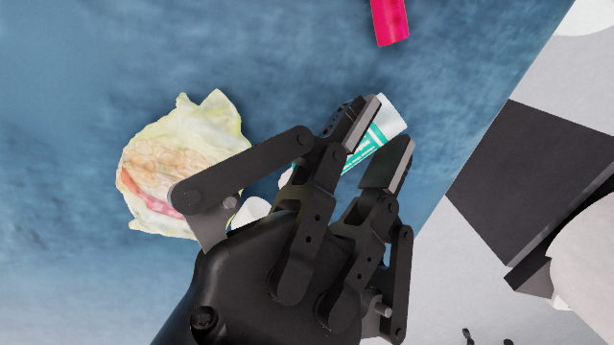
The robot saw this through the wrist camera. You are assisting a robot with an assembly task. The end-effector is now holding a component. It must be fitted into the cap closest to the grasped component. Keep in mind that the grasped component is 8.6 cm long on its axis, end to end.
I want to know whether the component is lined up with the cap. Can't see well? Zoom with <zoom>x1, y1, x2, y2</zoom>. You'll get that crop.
<zoom>210, 160, 310, 260</zoom>
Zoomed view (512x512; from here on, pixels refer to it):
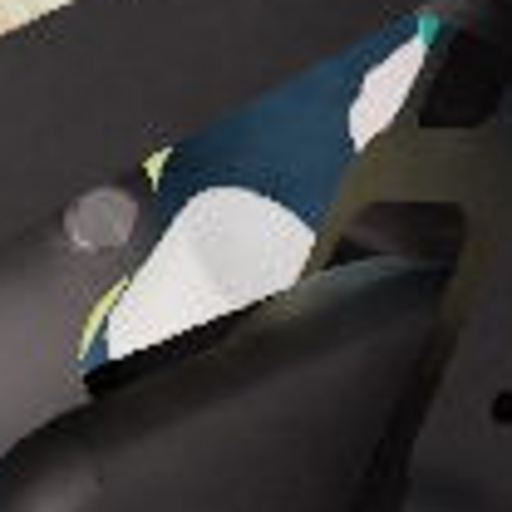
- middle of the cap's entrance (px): [263, 253]
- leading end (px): [397, 157]
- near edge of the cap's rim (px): [232, 291]
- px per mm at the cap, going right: 6.9
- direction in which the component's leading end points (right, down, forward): [-0.75, 0.57, 0.33]
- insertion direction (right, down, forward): [-0.59, 0.71, 0.39]
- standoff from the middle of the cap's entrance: 28.2 mm
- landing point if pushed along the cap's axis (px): [288, 291]
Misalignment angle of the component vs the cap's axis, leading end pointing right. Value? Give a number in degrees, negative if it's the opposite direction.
-12
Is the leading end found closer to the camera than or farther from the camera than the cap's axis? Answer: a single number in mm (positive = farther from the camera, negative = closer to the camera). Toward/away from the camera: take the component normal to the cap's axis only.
-3.4
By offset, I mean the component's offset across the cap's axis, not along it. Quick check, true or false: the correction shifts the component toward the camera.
False
